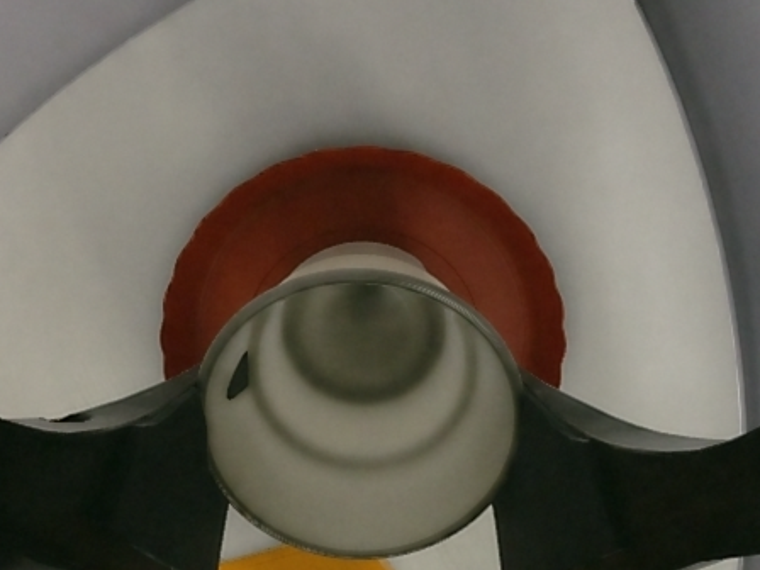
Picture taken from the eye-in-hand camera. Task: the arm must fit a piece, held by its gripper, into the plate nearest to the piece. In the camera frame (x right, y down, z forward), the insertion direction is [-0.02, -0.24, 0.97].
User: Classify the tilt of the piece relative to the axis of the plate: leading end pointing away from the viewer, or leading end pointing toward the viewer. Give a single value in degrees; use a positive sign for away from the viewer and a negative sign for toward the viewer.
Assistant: -1
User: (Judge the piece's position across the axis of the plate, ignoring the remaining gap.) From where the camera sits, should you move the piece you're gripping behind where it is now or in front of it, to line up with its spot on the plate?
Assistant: Behind
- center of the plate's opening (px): (362, 365)
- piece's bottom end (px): (362, 327)
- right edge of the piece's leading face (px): (441, 329)
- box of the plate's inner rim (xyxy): [164, 150, 562, 525]
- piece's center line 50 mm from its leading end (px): (361, 379)
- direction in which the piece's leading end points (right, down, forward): [-0.01, -0.25, 0.97]
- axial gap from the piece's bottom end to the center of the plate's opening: 3.7 mm
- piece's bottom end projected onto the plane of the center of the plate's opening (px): (362, 324)
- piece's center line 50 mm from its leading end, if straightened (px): (361, 378)
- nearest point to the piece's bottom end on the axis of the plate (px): (362, 368)
